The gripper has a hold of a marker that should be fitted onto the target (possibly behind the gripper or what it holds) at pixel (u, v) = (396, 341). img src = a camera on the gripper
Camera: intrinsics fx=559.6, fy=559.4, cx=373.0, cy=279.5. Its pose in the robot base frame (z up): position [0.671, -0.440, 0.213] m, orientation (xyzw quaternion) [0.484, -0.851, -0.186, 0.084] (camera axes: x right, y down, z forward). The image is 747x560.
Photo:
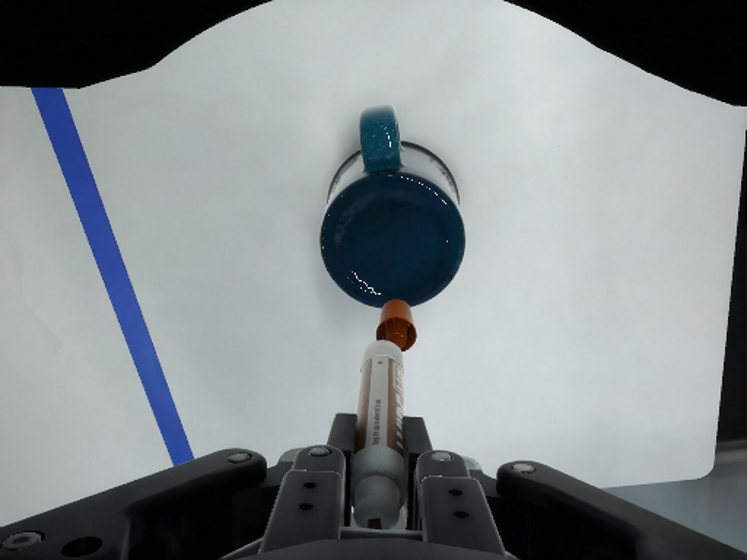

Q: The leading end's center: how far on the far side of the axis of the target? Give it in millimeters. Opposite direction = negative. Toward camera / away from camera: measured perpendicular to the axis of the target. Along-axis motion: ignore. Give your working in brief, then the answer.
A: Leading end at (382, 359), target at (396, 341)
Gap along the axis ≈ 10.3 mm
Pushed straight on, it lands at (383, 346)
Its miss has a component of 5.8 px to the far side
Scale that way ≈ 1.94 px/mm
Offset = 5.8 / 1.94 = 3.0 mm
Answer: 3.0
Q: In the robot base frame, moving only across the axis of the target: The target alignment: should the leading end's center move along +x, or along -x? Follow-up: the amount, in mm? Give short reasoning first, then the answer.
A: Move right ≈ 5.8 mm, along [-0.52, -0.85, 0.00]
Move to the far side ≈ -3.0 mm, along [-0.85, 0.52, 0.00]
x: 5.8 × -0.52 + -3.0 × -0.85 = -0.5 mm
Answer: -x, 0.5 mm
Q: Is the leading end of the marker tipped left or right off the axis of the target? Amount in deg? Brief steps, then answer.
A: Leading end at (382, 359)
50 mm back along its center line: (380, 417)
If it were straight, that would be at (379, 434)
The difference has a component of 0.5 px right
At about 2.87 px/mm, that's 0.5 / 2.87 = 0.2 mm
Its tail end leans asin(0.2 / 50) = 0° that way
Answer: 0 degrees
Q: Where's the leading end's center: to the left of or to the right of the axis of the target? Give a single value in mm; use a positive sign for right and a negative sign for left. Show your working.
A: Leading end at (382, 359), target at (396, 341)
Gap along the axis ≈ 10.3 mm
Pushed straight on, it lands at (383, 346)
Its miss has a component of 13.0 px left
Scale that way ≈ 2.23 px/mm
Offset = 13.0 / 2.23 = 5.8 mm
Answer: -5.8
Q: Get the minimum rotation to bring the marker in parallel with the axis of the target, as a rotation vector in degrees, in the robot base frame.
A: [-4, -7, 0]
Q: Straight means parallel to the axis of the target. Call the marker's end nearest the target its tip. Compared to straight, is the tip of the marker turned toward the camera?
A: No
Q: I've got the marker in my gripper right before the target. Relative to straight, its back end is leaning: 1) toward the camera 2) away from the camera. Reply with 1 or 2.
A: 1
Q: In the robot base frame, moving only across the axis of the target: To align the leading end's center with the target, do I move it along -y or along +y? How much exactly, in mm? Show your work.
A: Move right ≈ 5.8 mm, along [-0.52, -0.85, 0.00]
Move to the far side ≈ -3.0 mm, along [-0.85, 0.52, 0.00]
y: 5.8 × -0.85 + -3.0 × 0.52 = -6.5 mm
Answer: -y, 6.5 mm
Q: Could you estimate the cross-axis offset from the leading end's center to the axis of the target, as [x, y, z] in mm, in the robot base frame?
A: [-0.5, -6.5, 0.0]
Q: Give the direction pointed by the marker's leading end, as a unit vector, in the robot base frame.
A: [-0.11, 0.07, -0.99]
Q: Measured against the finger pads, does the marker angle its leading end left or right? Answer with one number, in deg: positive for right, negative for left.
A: 1
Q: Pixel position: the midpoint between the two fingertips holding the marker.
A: (378, 447)
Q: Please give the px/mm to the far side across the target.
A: 2.0
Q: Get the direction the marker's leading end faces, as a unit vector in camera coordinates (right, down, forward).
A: [0.03, -0.27, 0.96]
